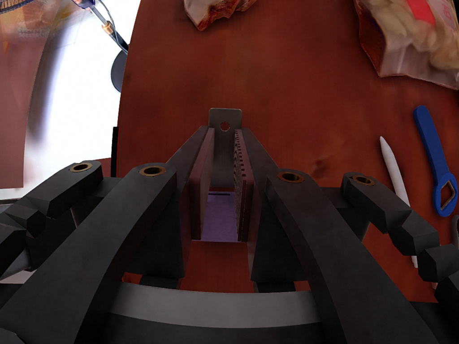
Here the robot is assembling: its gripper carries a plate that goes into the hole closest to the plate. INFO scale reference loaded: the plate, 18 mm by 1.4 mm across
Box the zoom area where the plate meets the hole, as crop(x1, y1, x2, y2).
crop(160, 80, 280, 200)
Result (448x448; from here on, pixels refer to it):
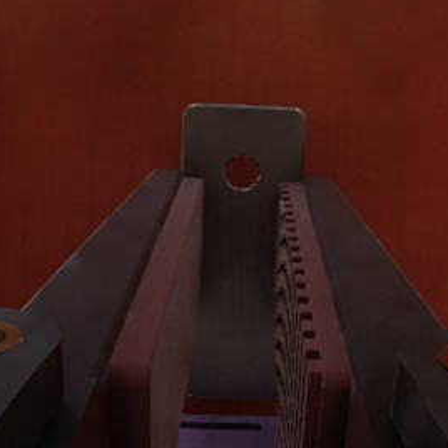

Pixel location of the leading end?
[233, 398]

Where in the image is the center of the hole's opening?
[202, 425]

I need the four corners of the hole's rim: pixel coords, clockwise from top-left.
[144, 420], [261, 423], [261, 430], [142, 427]

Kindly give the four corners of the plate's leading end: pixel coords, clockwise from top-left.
[181, 393], [286, 399], [286, 403], [180, 397]

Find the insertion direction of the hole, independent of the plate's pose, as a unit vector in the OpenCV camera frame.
[-0.03, 0.95, 0.32]

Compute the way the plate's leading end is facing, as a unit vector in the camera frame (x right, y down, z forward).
[-0.05, 0.91, 0.42]

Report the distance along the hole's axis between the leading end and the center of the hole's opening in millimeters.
3.8 mm

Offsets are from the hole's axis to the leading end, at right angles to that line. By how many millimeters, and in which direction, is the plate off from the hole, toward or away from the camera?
2.7 mm away from the camera

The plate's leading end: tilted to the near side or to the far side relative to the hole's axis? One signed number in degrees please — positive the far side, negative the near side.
6

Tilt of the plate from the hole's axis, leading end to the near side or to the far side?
Far side

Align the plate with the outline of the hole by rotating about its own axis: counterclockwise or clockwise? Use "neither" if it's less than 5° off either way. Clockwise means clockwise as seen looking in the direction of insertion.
neither

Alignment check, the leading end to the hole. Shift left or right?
Left

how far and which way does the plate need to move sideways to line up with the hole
5.1 mm left
